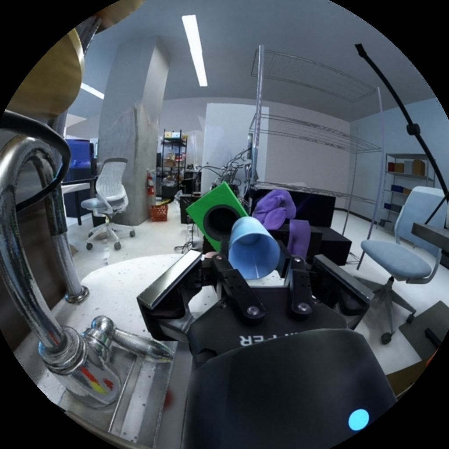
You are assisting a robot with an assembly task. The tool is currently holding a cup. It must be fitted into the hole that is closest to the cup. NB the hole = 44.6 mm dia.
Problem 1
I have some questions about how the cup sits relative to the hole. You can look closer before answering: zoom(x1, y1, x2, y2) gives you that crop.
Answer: zoom(180, 160, 300, 280)
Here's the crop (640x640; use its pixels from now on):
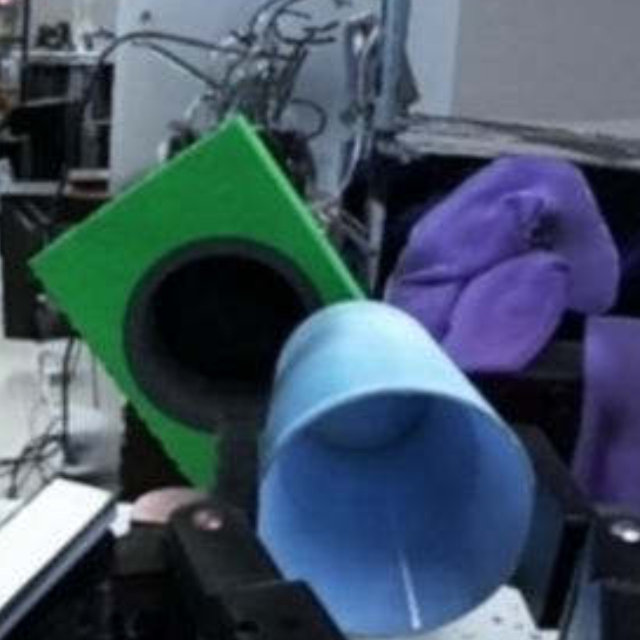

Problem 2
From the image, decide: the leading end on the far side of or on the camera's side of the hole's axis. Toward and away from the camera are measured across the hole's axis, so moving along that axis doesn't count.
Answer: far side

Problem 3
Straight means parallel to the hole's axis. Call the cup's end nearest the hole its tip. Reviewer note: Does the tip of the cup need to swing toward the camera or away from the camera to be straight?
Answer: The tip needs to swing 3° away from the camera.

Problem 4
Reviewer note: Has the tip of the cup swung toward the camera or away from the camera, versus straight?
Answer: The tip has swung 3° toward the camera.

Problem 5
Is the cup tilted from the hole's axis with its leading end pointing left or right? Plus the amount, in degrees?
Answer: 1 degree left
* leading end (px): [358, 378]
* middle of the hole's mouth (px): [225, 338]
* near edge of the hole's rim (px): [220, 254]
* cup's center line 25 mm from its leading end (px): [369, 422]
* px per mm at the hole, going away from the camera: 3.7
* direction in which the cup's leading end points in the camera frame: [0.03, -0.33, 0.95]
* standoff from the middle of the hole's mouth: 27.1 mm
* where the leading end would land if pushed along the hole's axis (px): [349, 345]
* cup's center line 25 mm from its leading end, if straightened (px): [368, 417]
